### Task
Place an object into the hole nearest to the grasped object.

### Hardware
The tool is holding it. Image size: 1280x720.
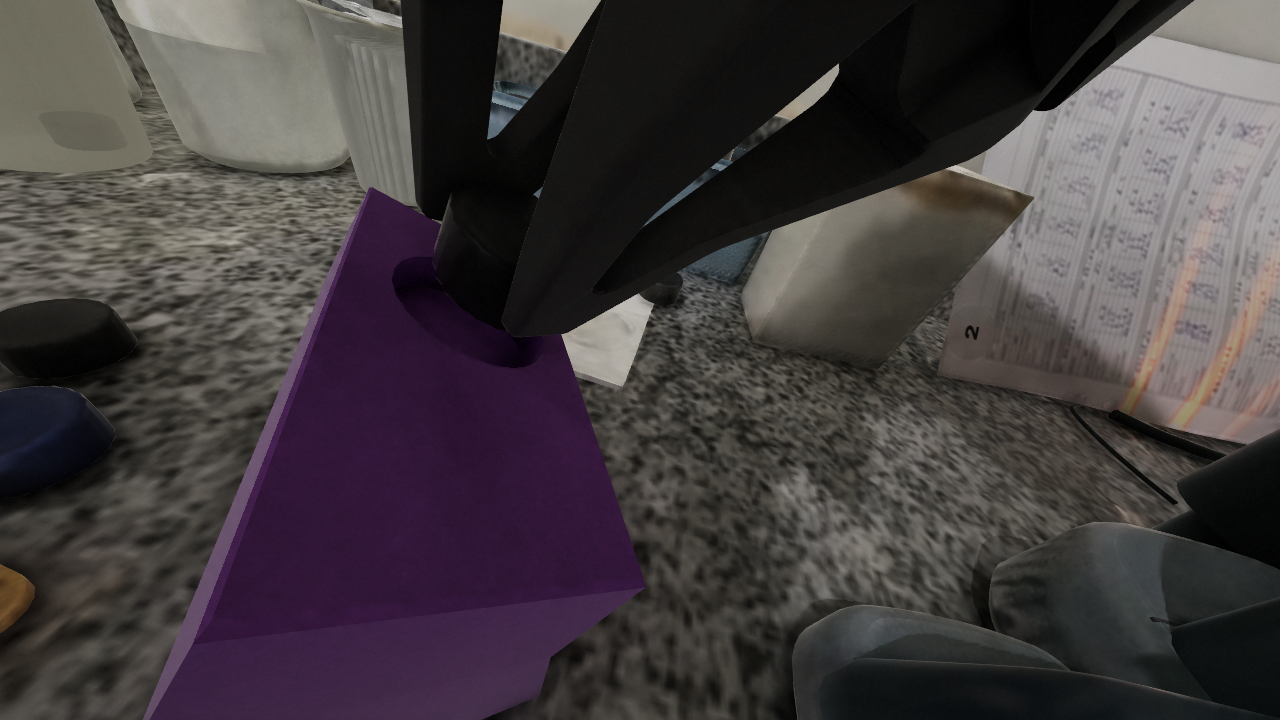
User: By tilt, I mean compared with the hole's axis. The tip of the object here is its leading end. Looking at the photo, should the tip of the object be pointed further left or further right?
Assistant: It should be pointed further left.

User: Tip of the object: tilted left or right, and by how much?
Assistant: Right by 5°

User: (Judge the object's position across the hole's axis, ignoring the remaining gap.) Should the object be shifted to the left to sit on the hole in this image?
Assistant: Yes

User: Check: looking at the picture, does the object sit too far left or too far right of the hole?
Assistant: Too far right

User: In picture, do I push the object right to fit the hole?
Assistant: No

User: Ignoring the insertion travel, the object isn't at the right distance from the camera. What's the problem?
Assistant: It's too far from the camera.

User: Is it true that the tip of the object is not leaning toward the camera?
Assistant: Yes
